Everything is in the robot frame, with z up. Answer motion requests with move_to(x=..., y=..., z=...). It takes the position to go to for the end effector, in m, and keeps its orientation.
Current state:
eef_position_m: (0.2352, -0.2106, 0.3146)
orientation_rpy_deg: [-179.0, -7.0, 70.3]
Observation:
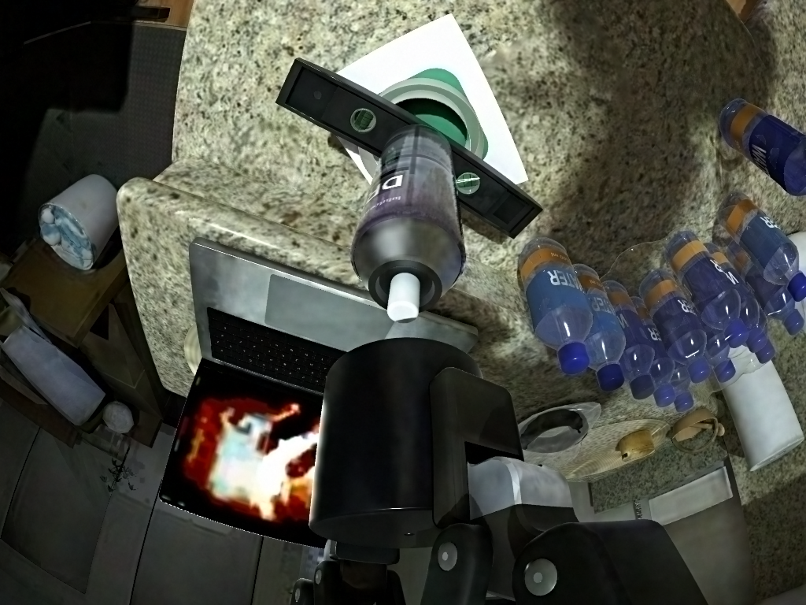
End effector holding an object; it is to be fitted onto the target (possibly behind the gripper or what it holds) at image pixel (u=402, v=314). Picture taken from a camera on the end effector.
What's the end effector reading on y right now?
-0.2106
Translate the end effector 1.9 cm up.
move_to(x=0.2352, y=-0.2106, z=0.3336)
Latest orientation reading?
[-179.0, -7.0, 70.3]
